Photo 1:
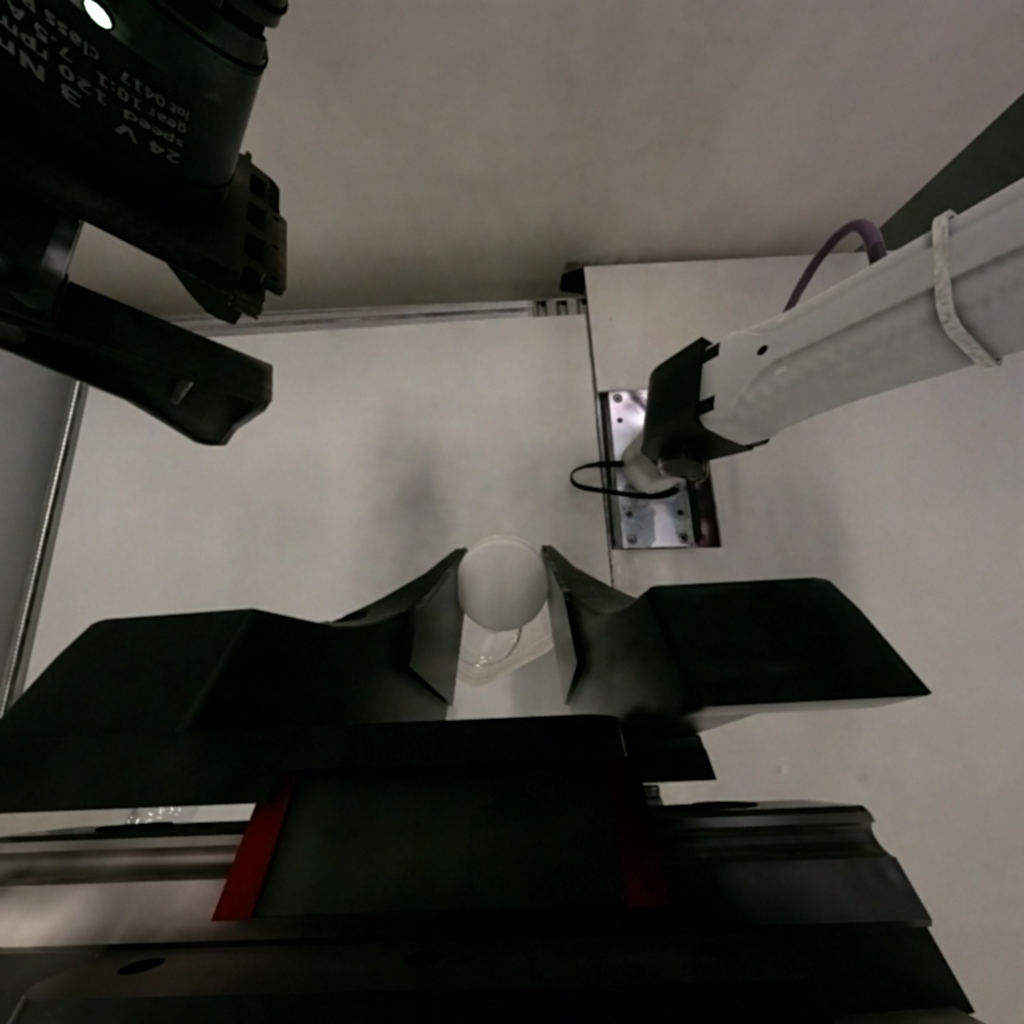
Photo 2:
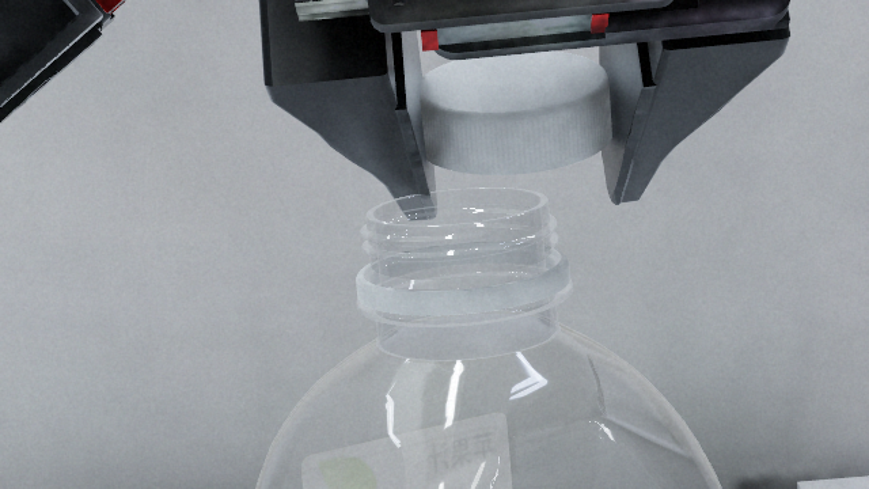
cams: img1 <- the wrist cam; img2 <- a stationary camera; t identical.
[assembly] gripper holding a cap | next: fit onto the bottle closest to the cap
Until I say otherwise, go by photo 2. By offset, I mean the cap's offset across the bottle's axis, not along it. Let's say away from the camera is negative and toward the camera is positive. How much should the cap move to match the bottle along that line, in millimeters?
+22.7 mm

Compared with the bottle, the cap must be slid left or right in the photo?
Left

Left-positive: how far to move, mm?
12.4 mm

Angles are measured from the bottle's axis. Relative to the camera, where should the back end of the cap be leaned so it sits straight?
Away from the camera
